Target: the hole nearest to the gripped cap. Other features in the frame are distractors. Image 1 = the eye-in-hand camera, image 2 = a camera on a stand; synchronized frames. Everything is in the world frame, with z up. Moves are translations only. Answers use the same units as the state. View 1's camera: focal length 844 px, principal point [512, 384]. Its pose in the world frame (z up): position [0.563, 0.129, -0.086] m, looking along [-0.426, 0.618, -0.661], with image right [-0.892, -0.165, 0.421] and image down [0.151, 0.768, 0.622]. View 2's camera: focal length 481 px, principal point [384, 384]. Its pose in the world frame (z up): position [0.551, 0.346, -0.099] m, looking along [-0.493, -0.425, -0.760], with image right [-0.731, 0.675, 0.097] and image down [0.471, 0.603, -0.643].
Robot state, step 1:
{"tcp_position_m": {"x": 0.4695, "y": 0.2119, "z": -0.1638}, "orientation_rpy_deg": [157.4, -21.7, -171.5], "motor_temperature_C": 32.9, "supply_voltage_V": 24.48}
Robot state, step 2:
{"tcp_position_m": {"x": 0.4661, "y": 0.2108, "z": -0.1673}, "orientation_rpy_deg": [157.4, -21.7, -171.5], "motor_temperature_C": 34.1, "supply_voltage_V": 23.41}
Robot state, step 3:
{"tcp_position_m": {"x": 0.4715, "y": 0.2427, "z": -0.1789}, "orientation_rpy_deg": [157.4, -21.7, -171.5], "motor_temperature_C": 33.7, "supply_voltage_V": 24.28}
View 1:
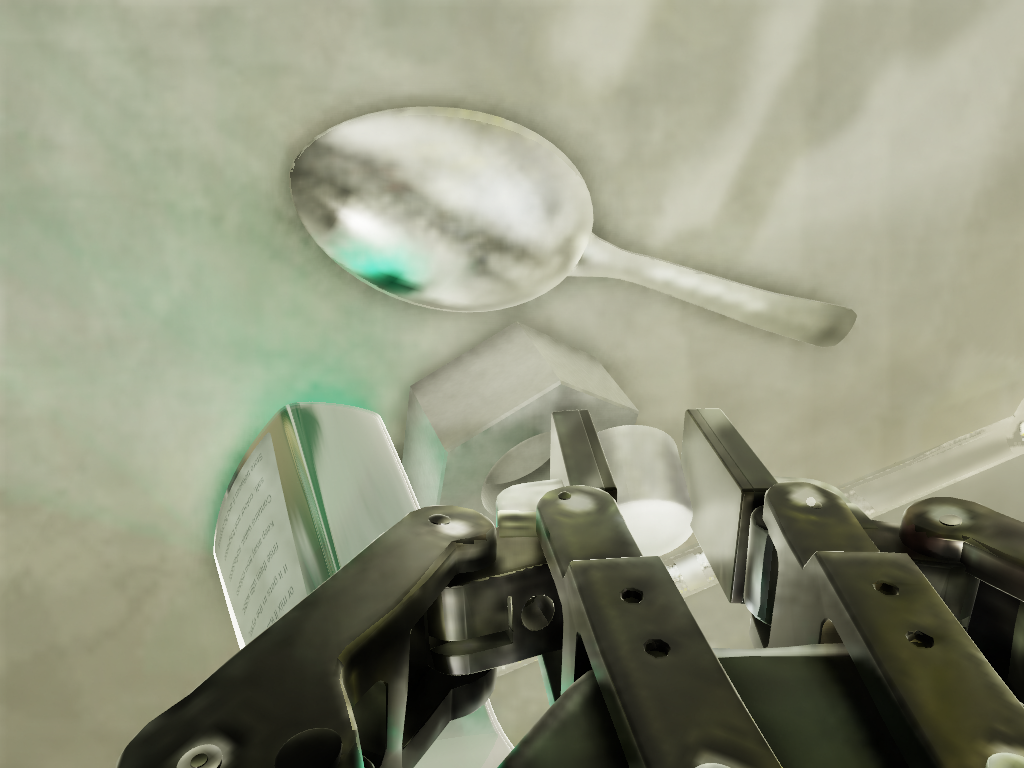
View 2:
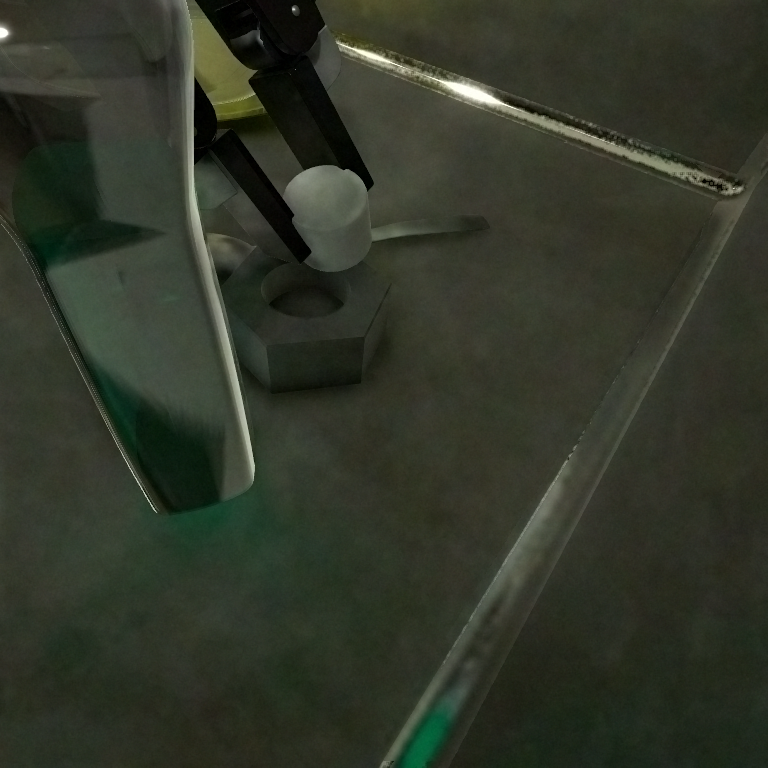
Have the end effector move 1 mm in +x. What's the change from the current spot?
{"x": 0.0010, "y": 0.0000, "z": 0.0000}

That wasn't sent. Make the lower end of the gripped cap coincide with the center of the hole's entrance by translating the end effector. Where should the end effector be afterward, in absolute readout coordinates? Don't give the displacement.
{"x": 0.4871, "y": 0.2497, "z": -0.1853}

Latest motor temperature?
33.7 C
